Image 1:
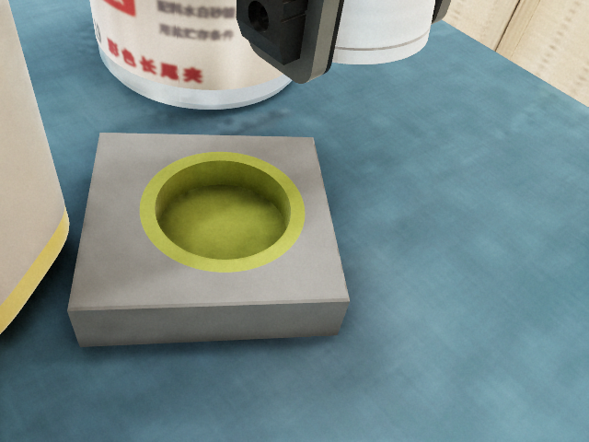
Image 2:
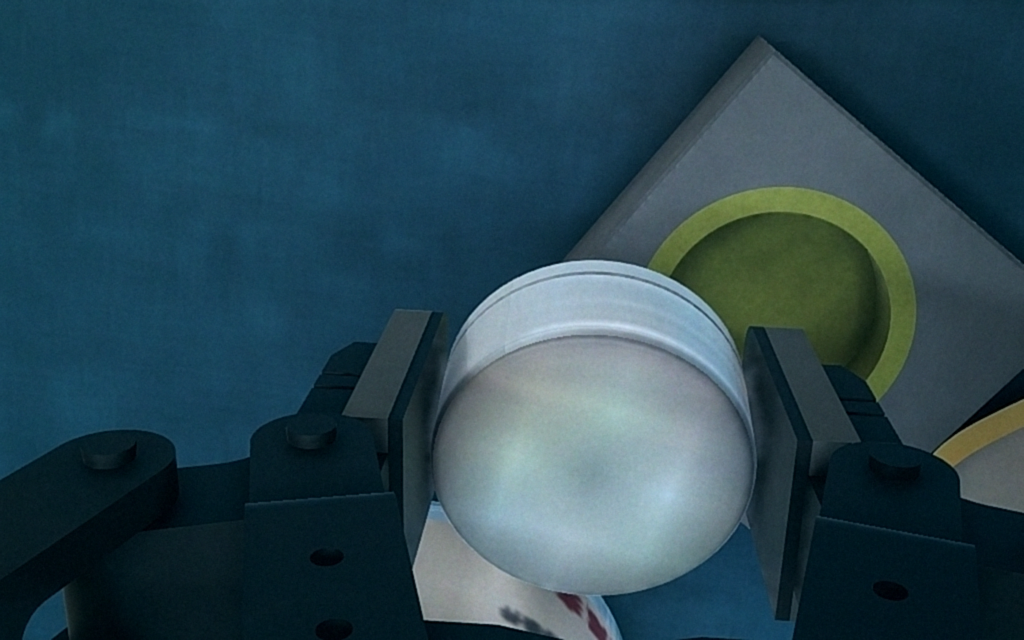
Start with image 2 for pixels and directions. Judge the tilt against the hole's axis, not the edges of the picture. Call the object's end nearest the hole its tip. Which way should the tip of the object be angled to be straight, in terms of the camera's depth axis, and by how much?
Away from the camera, 8°

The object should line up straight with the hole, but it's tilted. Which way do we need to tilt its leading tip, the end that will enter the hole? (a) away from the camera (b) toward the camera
a

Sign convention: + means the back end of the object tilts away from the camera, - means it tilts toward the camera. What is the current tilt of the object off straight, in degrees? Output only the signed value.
+8

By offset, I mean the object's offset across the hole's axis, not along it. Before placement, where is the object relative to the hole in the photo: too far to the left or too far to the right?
It's too far to the left.

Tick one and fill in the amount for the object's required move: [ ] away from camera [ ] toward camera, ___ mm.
Away from camera, 17 mm

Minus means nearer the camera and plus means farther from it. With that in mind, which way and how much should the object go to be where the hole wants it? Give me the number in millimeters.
+17 mm

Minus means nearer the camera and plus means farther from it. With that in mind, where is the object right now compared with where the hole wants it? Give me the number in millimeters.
-17 mm

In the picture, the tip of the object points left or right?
right
